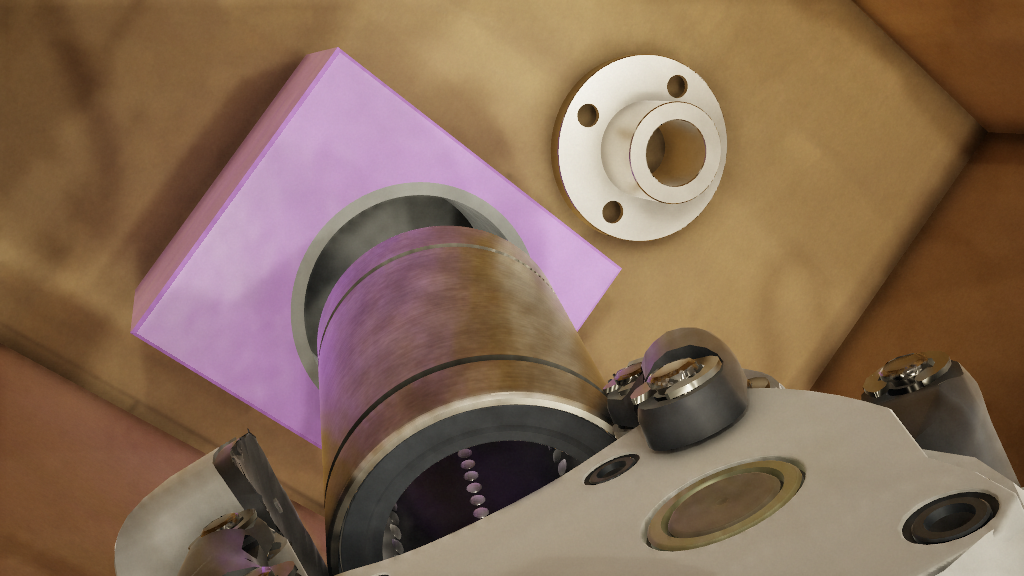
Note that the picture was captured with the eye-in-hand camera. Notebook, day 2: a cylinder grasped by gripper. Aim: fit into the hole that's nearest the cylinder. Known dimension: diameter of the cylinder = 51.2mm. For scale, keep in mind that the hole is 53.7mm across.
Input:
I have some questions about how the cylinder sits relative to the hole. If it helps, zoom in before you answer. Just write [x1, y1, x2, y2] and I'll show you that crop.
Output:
[190, 66, 700, 576]
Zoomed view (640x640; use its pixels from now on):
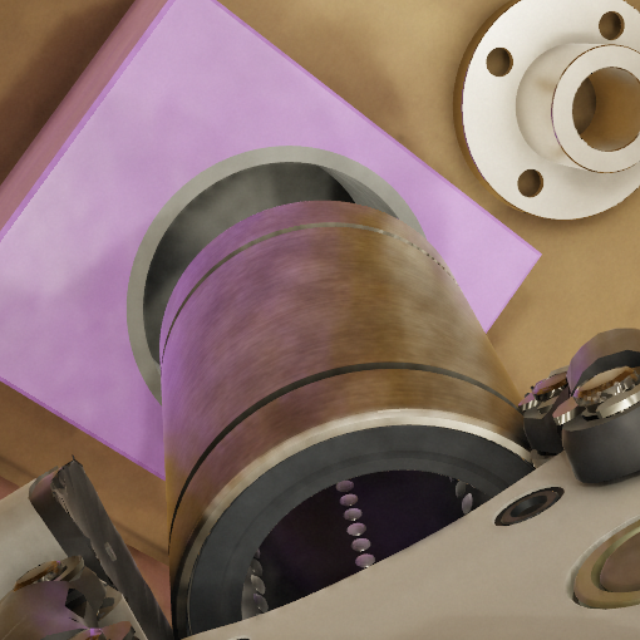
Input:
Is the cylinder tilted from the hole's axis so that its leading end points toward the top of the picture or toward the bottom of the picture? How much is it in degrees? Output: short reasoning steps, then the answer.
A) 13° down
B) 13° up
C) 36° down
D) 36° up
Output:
Leading end at (315, 343)
50 mm back along its center line: (362, 508)
If it were straight, that would be at (410, 426)
The difference has a component of 80.7 px toward the bottom of the picture
At about 7.23 px/mm, that's 80.7 / 7.23 = 11.2 mm
Its rear end leans asin(11.2 / 50) = 13° that way, so its leading end points toward the top of the picture
So: B
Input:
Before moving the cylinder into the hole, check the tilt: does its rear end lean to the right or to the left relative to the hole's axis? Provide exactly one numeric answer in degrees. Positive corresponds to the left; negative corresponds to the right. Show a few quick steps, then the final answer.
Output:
Leading end at (315, 343)
50 mm back along its center line: (362, 508)
If it were straight, that would be at (410, 426)
The difference has a component of 44.4 px to the left
At about 7.24 px/mm, that's 44.4 / 7.24 = 6.1 mm
Its rear end leans asin(6.1 / 50) = 7° that way, so its leading end points to the right
So: 7
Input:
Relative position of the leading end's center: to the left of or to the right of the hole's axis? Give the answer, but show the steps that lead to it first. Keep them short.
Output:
Leading end at (315, 343), hole at (287, 304)
Gap along the axis ≈ 29.5 mm
Pushed straight in, it lands at (276, 308)
Its miss has a component of 11.4 px to the left
Scale that way ≈ 5.22 px/mm
Offset = 11.4 / 5.22 = 2.2 mm
So: Left
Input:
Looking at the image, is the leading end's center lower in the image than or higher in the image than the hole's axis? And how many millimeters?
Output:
0.6 mm lower
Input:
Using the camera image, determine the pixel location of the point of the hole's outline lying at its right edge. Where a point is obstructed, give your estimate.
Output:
(422, 295)
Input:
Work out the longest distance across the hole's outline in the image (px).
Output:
286
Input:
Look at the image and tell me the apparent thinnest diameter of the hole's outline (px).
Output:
271
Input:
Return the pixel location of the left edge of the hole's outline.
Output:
(143, 314)
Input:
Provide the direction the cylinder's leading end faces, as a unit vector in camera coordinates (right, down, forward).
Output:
[-0.19, -0.40, 0.90]
